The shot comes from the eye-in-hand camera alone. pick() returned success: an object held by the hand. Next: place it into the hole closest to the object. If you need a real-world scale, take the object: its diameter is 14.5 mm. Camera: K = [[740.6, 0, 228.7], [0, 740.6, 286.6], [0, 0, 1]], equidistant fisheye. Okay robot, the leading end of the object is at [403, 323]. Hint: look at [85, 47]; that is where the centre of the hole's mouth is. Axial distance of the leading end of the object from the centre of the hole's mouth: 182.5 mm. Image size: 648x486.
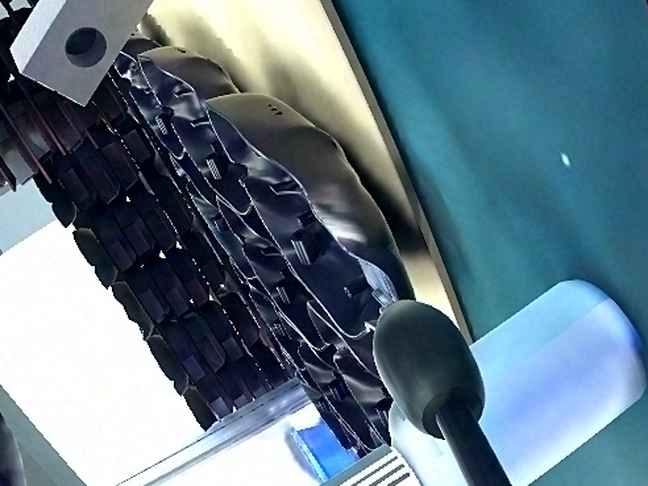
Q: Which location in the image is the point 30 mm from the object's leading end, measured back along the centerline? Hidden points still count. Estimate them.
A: [453, 425]
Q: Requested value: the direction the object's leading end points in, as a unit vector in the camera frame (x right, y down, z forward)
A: [-0.03, -0.42, 0.91]
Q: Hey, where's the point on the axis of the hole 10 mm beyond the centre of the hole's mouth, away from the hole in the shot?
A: [91, 54]
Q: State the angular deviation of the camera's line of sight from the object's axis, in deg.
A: 32°
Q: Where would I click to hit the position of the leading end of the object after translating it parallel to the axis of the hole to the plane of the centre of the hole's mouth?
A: [128, 43]
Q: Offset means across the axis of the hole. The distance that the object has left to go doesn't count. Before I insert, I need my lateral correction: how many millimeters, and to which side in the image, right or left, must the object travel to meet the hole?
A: 16 mm, left
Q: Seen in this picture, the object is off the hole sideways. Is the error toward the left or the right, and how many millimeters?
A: Toward the right, 16 mm
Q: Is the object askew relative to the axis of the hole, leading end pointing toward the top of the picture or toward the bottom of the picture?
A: Down
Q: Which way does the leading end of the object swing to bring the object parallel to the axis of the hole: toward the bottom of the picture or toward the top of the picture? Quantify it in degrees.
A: Up, 10°
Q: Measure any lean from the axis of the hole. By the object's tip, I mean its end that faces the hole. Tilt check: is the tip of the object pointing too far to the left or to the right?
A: right
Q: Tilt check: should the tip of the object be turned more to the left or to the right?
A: left
